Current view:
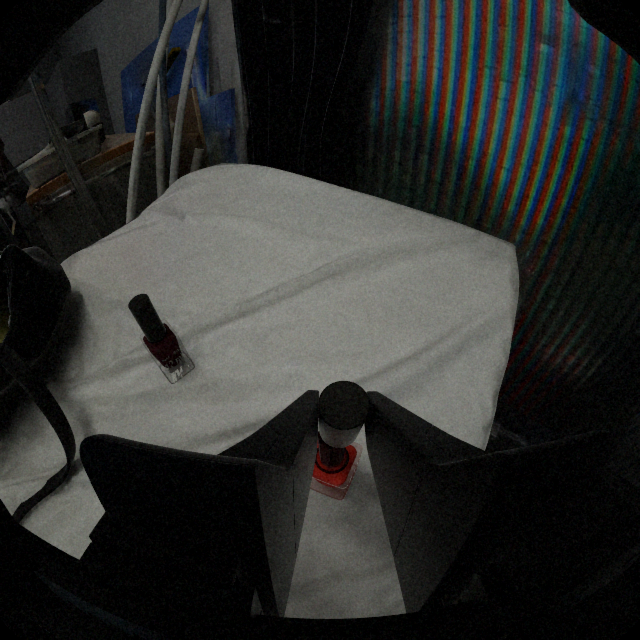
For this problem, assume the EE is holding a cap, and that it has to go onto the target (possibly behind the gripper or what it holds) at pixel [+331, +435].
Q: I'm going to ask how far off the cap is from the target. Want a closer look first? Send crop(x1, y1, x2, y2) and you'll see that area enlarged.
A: crop(280, 360, 420, 500)
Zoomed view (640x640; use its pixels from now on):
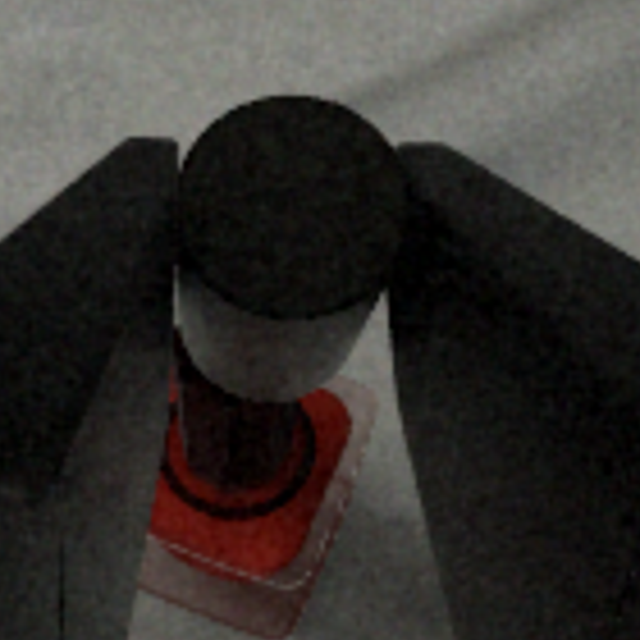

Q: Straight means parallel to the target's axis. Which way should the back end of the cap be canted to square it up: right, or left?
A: It should be canted left.

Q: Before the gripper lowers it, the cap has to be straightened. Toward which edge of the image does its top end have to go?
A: Left

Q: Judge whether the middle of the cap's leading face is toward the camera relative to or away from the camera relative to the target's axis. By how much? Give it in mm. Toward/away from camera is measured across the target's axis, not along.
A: away, 1.9 mm

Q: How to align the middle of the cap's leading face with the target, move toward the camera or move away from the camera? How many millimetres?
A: toward, 1.9 mm

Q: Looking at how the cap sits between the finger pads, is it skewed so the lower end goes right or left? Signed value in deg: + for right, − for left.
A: 2

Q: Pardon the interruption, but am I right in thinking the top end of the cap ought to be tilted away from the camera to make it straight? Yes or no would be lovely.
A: Yes

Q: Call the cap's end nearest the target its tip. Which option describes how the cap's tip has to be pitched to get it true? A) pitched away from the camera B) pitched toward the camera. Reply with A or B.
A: B

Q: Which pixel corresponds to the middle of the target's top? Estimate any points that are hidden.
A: (236, 345)

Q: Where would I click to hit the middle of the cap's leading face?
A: (269, 314)

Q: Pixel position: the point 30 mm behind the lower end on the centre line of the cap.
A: (289, 221)

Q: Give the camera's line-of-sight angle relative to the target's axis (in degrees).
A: 22°

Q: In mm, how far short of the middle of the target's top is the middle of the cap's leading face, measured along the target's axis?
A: 3.6 mm

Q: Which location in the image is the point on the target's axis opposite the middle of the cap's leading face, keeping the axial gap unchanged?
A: (236, 331)

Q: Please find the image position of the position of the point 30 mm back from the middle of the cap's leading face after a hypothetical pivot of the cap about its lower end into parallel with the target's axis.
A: (279, 158)
